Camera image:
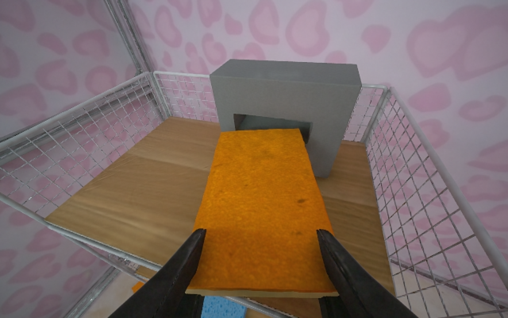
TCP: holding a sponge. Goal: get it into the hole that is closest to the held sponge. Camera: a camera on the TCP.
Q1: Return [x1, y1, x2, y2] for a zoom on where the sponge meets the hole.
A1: [140, 48, 410, 318]
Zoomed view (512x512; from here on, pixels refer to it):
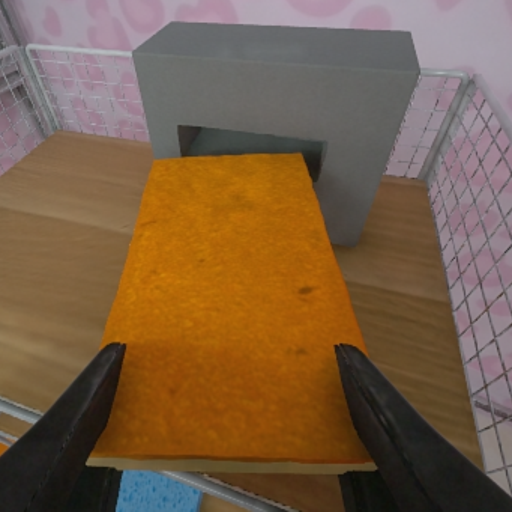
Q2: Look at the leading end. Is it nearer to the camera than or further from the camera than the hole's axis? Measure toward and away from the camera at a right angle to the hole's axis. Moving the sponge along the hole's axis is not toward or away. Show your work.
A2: Leading end at (227, 169), hole at (247, 153)
Gap along the axis ≈ 11.9 mm
Pushed straight in, it lands at (233, 155)
Its miss has a component of 8.0 px further from the camera
Scale that way ≈ 1.65 px/mm
Offset = 8.0 / 1.65 = 4.8 mm
Answer: Further
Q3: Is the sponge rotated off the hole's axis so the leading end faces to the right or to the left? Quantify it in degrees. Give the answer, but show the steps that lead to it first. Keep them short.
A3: Leading end at (227, 169)
50 mm back along its center line: (227, 249)
If it were straight, that would be at (189, 250)
The difference has a component of 34.6 px to the right
At about 2.74 px/mm, that's 34.6 / 2.74 = 12.6 mm
Its rear end leans asin(12.6 / 50) = 15° that way, so its leading end points to the left
Answer: 15 deg left
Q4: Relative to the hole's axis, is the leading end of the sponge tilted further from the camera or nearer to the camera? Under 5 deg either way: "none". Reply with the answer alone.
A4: Further
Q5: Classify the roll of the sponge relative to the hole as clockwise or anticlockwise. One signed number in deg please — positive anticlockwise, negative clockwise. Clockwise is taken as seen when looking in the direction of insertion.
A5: 0
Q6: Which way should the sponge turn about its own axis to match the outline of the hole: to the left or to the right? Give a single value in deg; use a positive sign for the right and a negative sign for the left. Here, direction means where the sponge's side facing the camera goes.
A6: 0
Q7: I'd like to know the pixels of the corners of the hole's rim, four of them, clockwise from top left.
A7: (175, 122), (328, 141), (319, 183), (181, 161)
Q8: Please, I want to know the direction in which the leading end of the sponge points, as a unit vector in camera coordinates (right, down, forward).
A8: [0.02, -0.66, 0.75]
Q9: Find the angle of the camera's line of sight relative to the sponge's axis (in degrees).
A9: 35
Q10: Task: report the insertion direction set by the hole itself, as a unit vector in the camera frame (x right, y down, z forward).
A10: [0.30, -0.68, 0.67]
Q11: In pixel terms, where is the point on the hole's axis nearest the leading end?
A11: (241, 167)
